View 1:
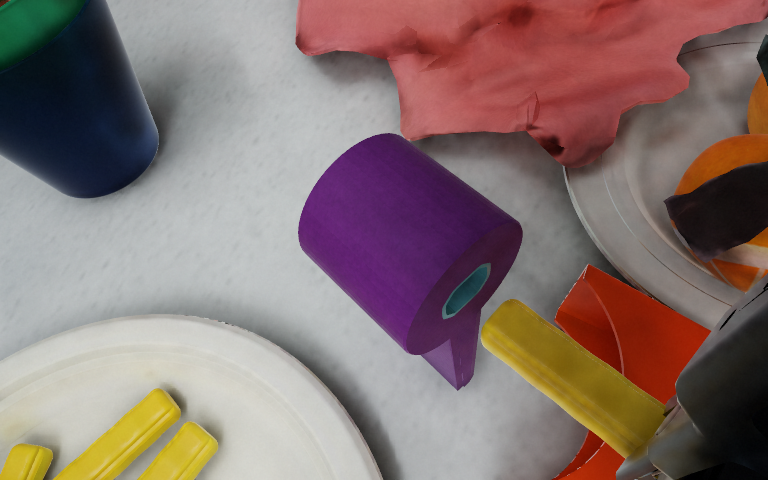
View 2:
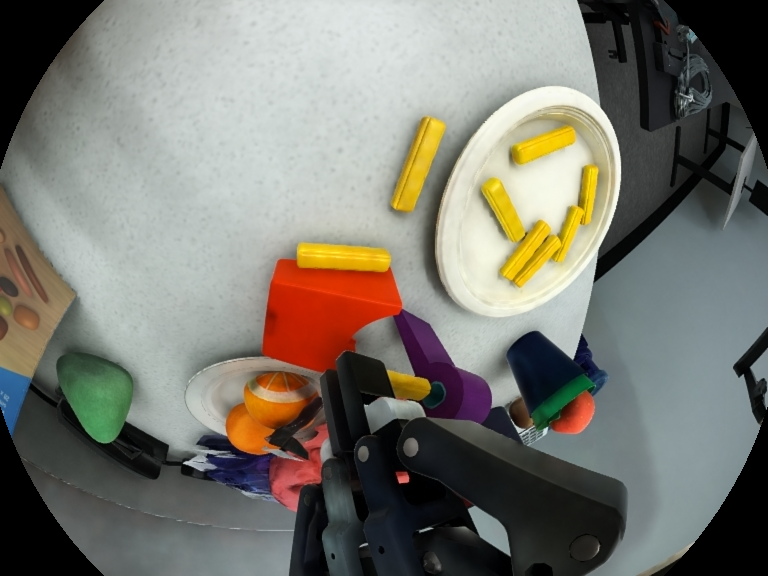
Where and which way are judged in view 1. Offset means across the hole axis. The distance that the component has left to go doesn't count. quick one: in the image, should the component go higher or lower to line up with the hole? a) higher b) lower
a
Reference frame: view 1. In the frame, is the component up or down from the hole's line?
It's down from the line in the frame.
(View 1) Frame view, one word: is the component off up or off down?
down
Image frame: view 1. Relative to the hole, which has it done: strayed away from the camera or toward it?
away
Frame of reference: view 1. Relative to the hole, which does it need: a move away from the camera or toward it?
toward
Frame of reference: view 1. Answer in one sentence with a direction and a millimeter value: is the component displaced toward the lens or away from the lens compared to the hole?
It is displaced 2.2 mm away from the lens.
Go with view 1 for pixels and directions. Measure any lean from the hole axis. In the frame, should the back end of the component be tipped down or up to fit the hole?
down
